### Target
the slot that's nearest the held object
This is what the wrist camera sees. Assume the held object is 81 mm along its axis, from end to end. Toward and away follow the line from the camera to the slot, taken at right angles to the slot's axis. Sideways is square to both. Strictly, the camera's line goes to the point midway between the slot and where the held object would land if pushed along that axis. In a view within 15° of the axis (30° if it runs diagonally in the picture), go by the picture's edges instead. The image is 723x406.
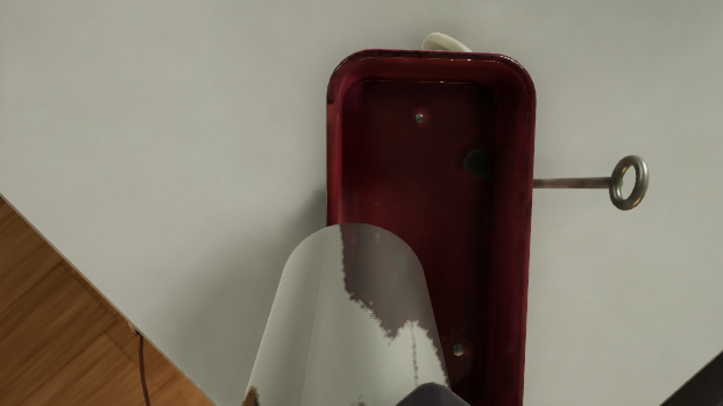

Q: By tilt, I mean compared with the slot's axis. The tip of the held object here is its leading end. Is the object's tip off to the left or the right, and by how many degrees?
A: The right, 9°

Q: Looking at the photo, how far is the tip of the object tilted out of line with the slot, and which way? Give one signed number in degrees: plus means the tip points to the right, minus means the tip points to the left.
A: 9°

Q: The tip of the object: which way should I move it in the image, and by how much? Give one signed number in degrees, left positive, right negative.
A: 9°

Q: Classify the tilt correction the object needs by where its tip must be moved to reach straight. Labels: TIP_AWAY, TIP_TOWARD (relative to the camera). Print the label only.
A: TIP_AWAY

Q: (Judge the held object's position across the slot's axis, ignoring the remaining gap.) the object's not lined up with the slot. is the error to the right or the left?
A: to the left
